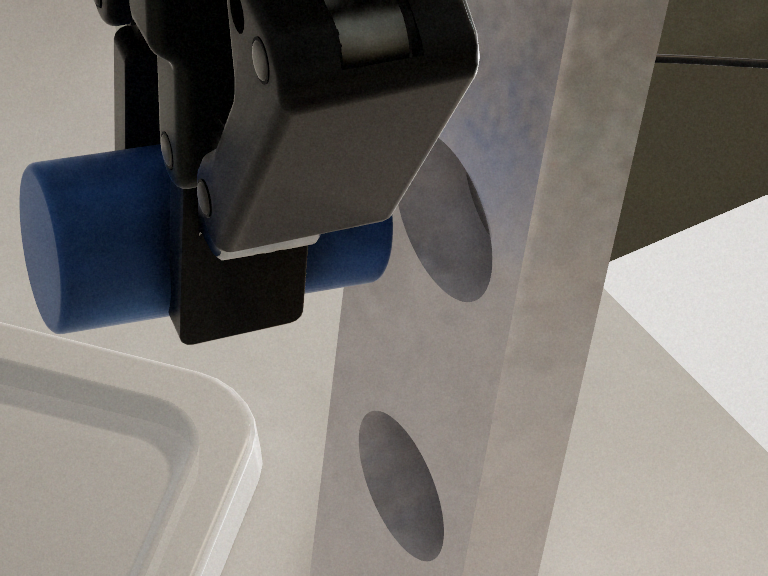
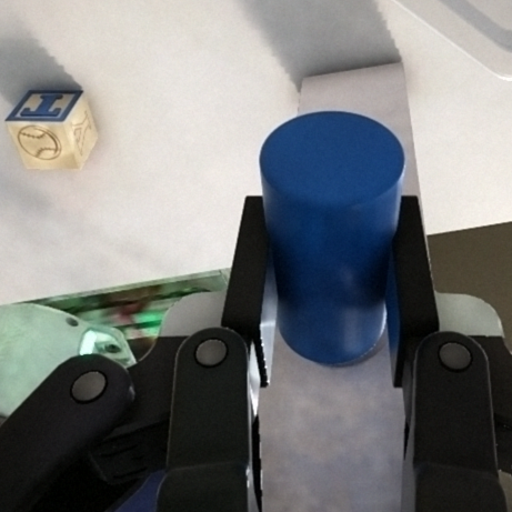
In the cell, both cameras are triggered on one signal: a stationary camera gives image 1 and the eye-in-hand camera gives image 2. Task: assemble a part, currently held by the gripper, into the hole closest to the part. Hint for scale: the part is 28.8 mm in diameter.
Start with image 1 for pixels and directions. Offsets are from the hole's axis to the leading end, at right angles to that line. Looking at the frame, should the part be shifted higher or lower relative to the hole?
Lower

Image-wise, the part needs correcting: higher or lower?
Lower

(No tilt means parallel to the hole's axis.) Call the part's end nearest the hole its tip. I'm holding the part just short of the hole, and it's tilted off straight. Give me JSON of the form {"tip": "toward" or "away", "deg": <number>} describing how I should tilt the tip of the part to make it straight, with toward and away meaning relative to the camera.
{"tip": "away", "deg": 5}

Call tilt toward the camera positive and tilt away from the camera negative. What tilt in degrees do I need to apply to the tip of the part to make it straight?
-5°

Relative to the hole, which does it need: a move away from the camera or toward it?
away

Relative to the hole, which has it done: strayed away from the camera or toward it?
toward

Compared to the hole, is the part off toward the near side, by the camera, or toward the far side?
Toward the near side, 8.9 mm.

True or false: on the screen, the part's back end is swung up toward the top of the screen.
True

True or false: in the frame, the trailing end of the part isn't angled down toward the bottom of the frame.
True

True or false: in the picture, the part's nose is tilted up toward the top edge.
False
